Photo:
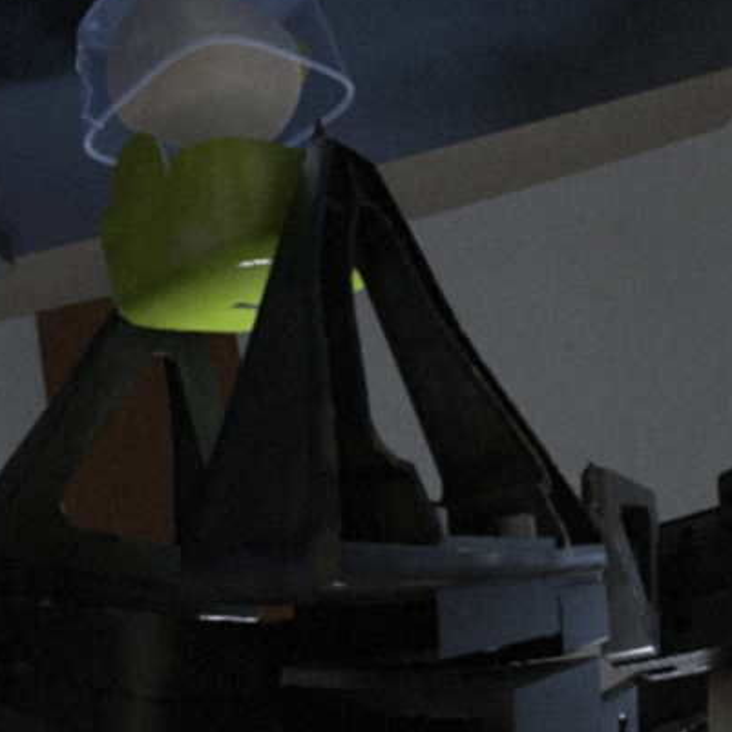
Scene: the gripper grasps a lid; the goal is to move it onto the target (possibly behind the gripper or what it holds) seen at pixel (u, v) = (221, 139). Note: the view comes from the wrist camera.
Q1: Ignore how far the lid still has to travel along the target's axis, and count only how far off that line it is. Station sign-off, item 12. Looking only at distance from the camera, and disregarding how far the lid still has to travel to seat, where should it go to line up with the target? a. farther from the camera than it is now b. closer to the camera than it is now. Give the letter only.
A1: b

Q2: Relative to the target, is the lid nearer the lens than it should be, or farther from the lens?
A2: Farther

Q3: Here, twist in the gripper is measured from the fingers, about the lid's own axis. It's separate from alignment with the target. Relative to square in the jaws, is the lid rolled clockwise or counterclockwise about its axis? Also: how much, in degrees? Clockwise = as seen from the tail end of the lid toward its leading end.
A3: counterclockwise, 0.7°

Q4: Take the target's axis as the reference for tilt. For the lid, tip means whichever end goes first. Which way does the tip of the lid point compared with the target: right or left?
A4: Right

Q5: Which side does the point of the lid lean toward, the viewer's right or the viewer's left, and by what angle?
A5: The viewer's right, 1.6°

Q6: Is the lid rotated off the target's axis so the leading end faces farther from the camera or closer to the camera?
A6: farther

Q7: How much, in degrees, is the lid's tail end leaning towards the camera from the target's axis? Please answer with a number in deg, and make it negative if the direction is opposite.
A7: 1.6
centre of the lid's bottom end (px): [225, 160]
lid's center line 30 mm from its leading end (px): [252, 302]
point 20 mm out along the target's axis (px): [242, 232]
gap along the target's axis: 3 mm
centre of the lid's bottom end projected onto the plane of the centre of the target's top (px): [222, 148]
